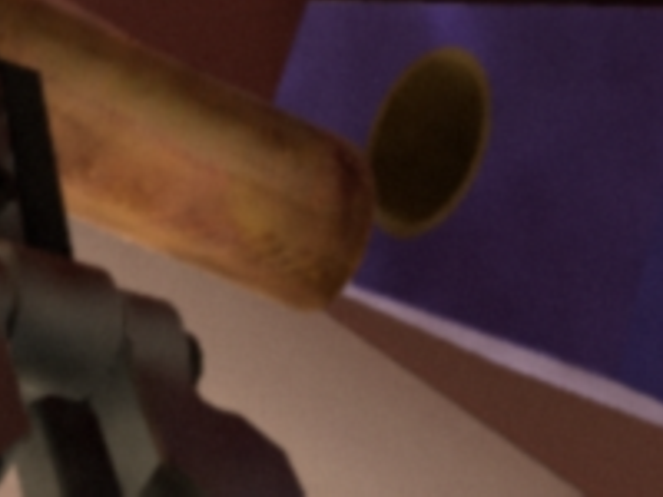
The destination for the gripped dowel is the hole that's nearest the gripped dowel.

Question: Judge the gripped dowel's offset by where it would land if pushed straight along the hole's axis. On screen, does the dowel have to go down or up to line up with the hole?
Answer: Up

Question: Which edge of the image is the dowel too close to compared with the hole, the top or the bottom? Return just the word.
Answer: bottom

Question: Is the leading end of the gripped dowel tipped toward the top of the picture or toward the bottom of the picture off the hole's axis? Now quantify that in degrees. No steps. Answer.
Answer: 0 deg

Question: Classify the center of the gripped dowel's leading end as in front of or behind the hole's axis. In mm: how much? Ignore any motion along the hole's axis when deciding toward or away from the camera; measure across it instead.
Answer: 11 mm in front

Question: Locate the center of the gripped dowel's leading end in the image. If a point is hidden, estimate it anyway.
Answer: [325, 225]

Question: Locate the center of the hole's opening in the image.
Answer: [424, 139]

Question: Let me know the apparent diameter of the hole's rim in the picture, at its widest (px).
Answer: 175

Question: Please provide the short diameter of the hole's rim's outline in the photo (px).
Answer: 101

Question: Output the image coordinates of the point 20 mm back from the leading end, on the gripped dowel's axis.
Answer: [199, 169]

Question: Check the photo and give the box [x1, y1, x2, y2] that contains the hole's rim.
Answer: [370, 58, 483, 225]

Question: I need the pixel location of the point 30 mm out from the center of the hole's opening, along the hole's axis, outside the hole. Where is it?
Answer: [250, 57]

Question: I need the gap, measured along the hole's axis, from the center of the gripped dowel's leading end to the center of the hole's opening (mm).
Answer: 16

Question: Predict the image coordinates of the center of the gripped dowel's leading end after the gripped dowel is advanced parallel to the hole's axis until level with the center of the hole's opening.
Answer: [423, 270]
